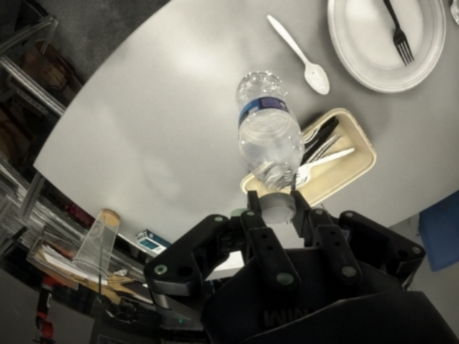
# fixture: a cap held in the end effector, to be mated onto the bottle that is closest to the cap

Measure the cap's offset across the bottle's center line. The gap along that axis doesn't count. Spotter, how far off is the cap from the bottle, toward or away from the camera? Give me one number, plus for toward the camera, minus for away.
-6.3 mm

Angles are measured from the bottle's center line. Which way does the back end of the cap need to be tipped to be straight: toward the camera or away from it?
The back end needs to be tipped toward the camera.

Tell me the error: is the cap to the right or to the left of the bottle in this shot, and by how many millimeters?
To the left, 5.6 millimeters
